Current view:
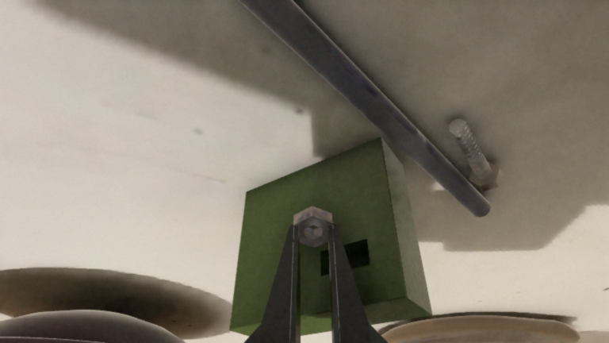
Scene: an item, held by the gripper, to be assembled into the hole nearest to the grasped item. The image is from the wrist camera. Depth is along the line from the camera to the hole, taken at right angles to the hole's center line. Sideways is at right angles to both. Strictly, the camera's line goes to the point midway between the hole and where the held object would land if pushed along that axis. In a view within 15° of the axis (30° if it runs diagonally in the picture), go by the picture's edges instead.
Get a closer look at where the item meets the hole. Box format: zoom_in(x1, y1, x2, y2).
zoom_in(270, 200, 390, 320)
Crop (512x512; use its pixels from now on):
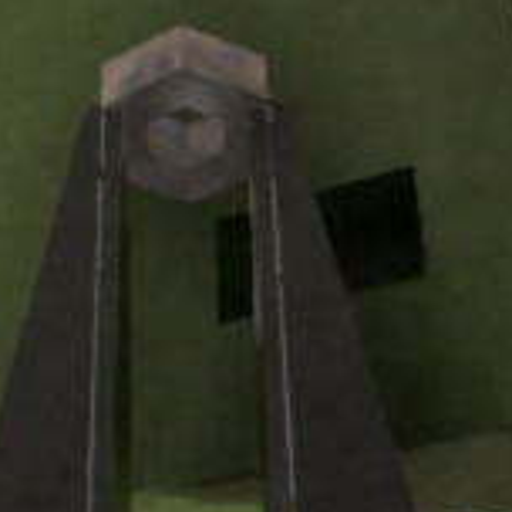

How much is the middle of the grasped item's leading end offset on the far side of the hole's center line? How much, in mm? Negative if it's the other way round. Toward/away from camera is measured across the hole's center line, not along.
3

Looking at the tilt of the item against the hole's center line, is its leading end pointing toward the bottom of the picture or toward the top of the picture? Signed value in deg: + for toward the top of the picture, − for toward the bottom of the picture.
-9.8

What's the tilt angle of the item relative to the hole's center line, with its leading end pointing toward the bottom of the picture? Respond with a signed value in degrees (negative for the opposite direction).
9.8

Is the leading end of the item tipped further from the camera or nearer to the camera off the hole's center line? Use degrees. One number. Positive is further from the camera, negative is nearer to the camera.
-10.6

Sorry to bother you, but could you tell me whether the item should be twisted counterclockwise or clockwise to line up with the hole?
Clockwise

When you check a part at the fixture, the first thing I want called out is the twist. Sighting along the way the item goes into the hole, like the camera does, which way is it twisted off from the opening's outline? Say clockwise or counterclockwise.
counterclockwise
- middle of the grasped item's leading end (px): [229, 163]
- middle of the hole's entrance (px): [314, 245]
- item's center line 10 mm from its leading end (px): [147, 72]
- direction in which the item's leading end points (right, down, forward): [0.56, 0.67, 0.48]
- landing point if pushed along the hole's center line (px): [300, 213]
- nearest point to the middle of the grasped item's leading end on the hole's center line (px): [243, 196]
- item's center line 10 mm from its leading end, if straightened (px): [146, 104]
